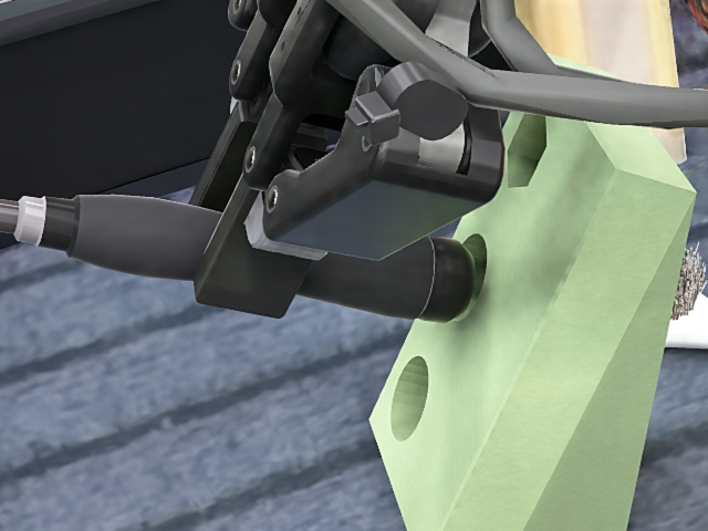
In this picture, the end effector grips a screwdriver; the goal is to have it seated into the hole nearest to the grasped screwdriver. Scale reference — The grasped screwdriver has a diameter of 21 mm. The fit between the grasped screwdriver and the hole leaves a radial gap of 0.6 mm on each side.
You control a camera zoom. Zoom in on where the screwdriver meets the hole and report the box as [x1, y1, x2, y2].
[270, 80, 560, 370]
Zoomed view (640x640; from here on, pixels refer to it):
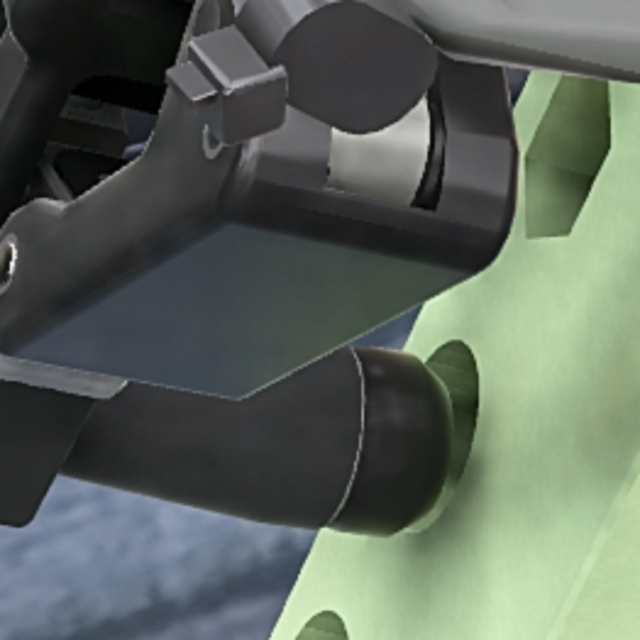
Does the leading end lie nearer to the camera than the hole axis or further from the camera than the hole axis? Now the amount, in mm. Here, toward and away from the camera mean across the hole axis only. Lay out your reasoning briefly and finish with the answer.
Leading end at (437, 451), hole at (433, 436)
Gap along the axis ≈ 1.7 mm
Pushed straight in, it lands at (451, 455)
Its miss has a component of 21.9 px nearer to the camera
Scale that way ≈ 3.52 px/mm
Offset = 21.9 / 3.52 = 6.2 mm
Answer: 6.2 mm nearer
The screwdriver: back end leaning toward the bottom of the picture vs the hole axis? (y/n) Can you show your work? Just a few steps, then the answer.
Leading end at (437, 451)
30 mm back along its center line: (182, 414)
If it were straight, that would be at (190, 385)
The difference has a component of 29.2 px toward the bottom of the picture
At about 9.24 px/mm, that's 29.2 / 9.24 = 3.2 mm
Its back end leans asin(3.2 / 30) = 6° that way, so its leading end points toward the top of the picture
Answer: Yes
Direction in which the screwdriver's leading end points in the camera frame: [0.94, 0.14, 0.32]
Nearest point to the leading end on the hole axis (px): (420, 432)
